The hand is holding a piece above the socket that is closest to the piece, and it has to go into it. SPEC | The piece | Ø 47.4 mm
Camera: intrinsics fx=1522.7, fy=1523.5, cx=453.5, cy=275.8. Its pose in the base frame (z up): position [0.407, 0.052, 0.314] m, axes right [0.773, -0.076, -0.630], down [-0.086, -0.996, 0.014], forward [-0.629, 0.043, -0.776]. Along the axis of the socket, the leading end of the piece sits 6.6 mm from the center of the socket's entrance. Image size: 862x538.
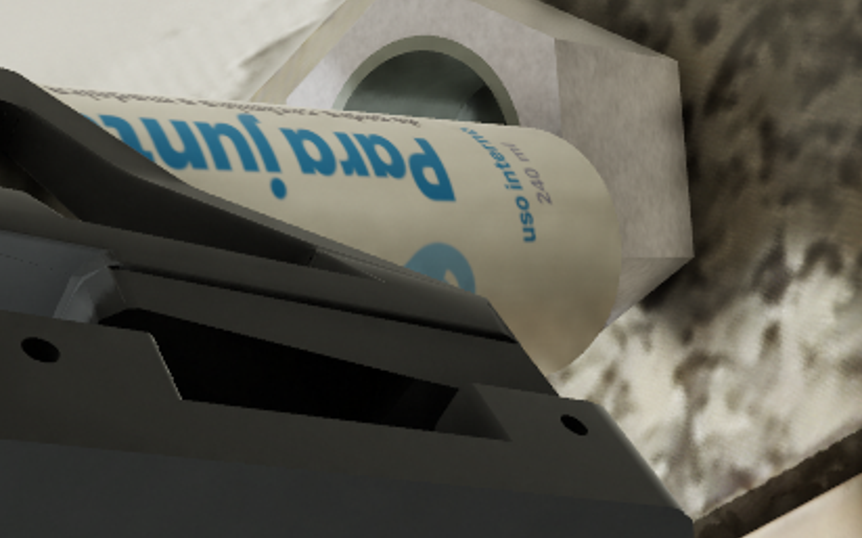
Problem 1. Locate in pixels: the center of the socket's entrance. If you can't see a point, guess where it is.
(415, 172)
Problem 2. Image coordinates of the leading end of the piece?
(514, 253)
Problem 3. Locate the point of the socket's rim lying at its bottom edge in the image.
(412, 293)
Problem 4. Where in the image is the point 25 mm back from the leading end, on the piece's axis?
(429, 255)
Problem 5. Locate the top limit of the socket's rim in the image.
(419, 50)
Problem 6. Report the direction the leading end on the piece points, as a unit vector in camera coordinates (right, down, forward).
[0.63, -0.02, 0.78]
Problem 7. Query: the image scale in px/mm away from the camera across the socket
3.7
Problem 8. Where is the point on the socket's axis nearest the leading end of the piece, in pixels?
(394, 170)
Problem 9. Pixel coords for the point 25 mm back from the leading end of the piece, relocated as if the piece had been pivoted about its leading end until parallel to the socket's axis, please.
(429, 254)
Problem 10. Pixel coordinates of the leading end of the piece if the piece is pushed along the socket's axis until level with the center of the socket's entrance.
(535, 253)
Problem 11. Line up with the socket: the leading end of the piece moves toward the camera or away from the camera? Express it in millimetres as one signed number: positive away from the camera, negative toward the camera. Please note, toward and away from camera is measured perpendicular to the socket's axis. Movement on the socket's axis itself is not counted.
30.6
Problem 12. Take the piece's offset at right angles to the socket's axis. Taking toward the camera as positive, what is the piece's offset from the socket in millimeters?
30.6 mm
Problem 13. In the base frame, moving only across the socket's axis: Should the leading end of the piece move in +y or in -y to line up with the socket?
+y
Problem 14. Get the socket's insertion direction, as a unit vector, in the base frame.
[0.00, 0.00, -1.00]
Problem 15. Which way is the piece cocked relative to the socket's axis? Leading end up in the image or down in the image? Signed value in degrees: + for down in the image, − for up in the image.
0
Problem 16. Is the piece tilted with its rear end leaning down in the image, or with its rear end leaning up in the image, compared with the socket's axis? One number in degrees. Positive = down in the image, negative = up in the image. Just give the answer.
0
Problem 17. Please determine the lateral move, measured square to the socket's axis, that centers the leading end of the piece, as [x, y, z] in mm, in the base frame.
[-28.3, 19.3, 0.0]
